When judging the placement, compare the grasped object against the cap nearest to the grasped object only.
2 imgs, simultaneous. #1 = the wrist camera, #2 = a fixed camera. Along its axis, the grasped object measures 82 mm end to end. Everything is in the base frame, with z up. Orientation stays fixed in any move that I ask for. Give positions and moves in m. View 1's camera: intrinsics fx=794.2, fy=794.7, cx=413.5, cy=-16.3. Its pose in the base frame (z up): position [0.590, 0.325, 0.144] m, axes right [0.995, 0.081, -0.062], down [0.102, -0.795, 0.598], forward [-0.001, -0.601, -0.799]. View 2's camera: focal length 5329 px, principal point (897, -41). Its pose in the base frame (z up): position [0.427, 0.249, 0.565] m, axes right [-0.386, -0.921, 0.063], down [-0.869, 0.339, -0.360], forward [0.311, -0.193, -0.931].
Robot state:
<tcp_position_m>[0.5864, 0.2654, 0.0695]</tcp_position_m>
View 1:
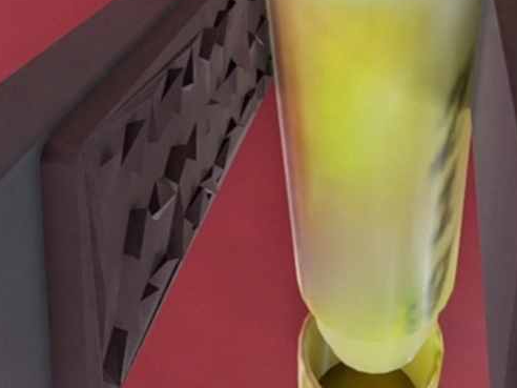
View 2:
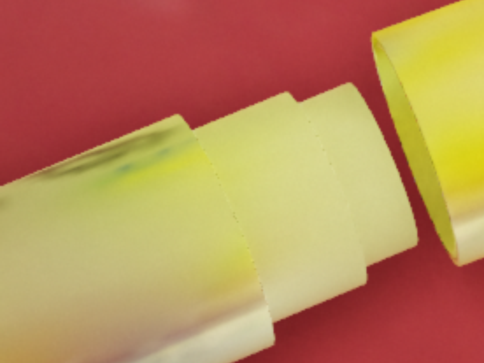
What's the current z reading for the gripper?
0.0695

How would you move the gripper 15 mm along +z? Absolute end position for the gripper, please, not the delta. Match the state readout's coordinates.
[0.5864, 0.2654, 0.0845]
